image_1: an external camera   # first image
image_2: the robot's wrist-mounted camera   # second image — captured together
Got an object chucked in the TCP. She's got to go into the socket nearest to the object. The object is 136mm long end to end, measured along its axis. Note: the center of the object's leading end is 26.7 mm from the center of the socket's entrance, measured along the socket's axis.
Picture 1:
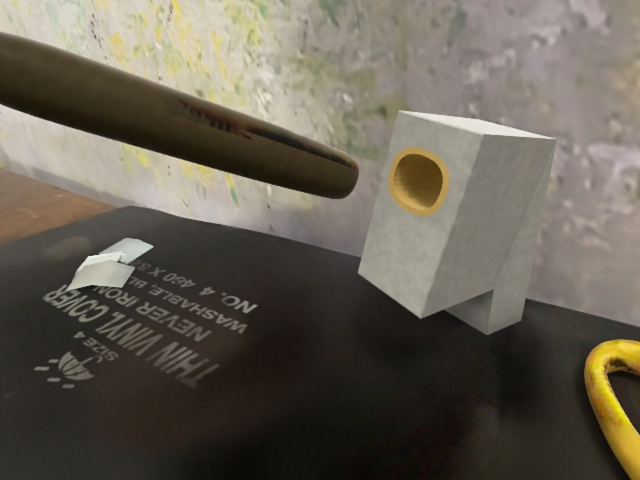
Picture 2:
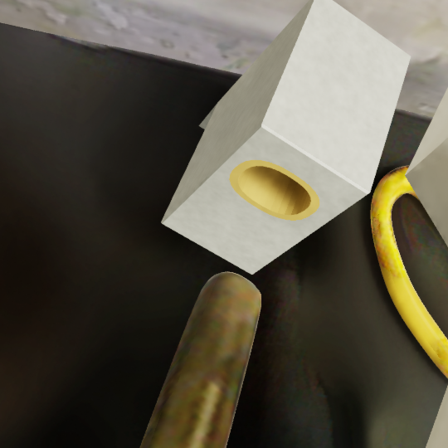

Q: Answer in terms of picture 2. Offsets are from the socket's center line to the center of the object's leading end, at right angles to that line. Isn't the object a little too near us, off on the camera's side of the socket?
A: Yes
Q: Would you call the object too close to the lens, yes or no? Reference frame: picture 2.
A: Yes
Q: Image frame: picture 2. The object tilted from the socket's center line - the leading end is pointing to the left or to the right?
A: Left
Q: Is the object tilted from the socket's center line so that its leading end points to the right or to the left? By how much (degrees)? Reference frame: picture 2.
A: Left, 3°
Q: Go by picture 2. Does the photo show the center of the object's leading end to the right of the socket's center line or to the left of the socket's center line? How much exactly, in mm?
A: 0 mm
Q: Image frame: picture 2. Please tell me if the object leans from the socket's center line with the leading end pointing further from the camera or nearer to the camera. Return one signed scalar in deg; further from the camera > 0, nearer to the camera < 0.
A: +14
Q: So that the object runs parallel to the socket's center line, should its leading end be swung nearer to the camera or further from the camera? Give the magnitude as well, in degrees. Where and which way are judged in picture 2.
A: Nearer, 14°
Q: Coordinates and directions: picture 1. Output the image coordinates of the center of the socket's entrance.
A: (416, 181)
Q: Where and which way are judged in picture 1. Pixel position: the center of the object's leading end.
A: (345, 177)
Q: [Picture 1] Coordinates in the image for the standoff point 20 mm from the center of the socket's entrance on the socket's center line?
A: (366, 184)
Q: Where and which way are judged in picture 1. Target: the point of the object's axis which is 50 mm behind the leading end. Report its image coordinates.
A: (121, 105)
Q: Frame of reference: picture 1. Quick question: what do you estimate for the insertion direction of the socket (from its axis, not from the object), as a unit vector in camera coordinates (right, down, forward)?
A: [0.78, -0.13, 0.62]
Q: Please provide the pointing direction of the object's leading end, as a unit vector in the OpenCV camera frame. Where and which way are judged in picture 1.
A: [0.73, 0.11, 0.68]
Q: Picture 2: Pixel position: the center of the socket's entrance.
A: (274, 191)
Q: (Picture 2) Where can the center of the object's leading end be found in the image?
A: (234, 287)
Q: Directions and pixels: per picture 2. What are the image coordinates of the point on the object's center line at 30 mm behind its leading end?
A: (195, 410)
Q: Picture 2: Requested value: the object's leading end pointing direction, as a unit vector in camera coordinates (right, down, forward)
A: [0.15, -0.64, 0.75]
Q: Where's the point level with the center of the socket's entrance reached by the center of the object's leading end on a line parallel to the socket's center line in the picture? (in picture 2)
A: (274, 186)
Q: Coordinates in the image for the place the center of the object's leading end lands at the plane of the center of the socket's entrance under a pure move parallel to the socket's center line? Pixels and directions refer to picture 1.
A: (415, 174)
